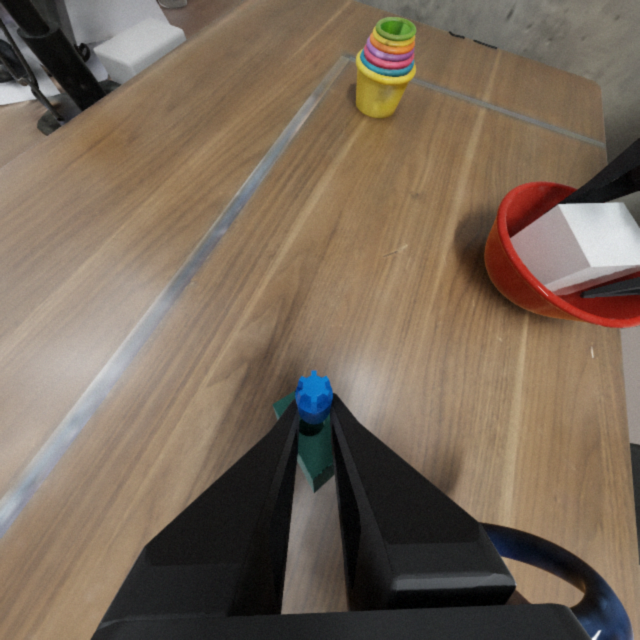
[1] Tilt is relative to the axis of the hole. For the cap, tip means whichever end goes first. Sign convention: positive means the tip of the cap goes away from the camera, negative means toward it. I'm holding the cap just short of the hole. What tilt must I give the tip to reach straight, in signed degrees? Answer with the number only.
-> -7
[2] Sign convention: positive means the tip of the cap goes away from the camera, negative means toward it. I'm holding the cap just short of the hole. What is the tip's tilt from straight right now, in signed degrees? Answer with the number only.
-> 7
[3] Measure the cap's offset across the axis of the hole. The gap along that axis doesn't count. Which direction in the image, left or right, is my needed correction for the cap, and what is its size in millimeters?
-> Left, 3.0 mm
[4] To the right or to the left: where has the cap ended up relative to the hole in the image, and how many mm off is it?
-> To the right, 3.0 mm
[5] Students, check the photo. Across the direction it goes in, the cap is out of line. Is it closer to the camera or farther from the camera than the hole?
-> Closer
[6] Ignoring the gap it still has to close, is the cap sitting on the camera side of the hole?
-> Yes
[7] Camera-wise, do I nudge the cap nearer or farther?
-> farther
